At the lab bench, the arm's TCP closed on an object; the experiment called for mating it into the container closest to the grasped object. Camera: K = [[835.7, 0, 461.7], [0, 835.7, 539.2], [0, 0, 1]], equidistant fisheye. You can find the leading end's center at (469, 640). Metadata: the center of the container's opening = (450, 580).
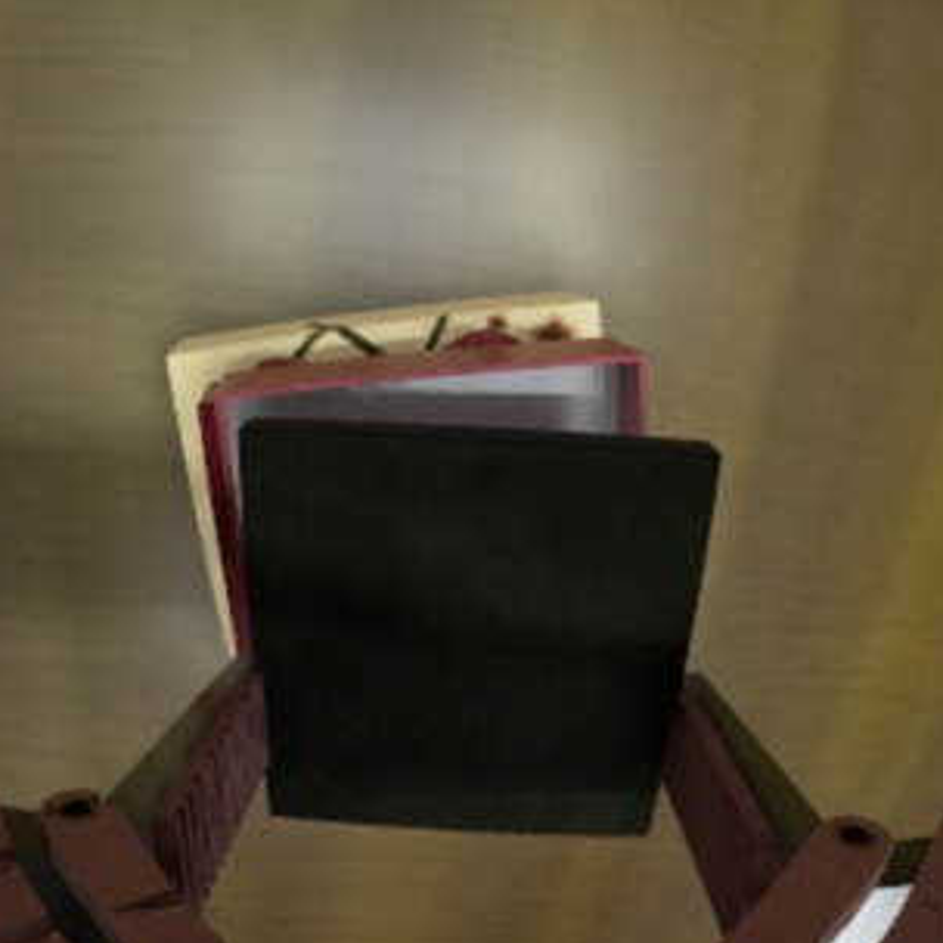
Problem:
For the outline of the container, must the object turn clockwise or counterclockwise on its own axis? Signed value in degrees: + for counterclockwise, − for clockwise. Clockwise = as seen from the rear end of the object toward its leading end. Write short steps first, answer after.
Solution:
Across its leading end, its midline runs from (261, 627) to (677, 650)
Matched to the container, that would run from (263, 644) to (679, 632)
So it's rolled about 6° clockwise
So: 6

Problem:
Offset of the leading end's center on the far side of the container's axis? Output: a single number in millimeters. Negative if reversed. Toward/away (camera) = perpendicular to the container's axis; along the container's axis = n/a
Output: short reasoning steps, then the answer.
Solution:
Leading end at (469, 640), container at (450, 580)
Gap along the axis ≈ 18.5 mm
Pushed straight in, it lands at (452, 596)
Its miss has a component of 15.4 px farther from the camera
Scale that way ≈ 4.44 px/mm
Offset = 15.4 / 4.44 = 3.5 mm
So: 3.5

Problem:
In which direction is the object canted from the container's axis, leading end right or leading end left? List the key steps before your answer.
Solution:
Leading end at (469, 640)
10 mm back along its center line: (467, 670)
If it were straight, that would be at (480, 669)
The difference has a component of 12.0 px left
At about 5.86 px/mm, that's 12.0 / 5.86 = 2.0 mm
Its rear end leans asin(2.0 / 10) = 12° that way, so its leading end points right
So: Right

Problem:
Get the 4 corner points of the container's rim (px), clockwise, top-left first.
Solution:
(220, 399), (641, 360), (629, 717), (285, 769)

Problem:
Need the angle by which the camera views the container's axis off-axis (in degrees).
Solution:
27 deg

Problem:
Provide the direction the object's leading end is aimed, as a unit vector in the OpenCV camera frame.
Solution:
[0.04, -0.39, 0.92]

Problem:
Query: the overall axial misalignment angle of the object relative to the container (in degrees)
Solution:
12 deg
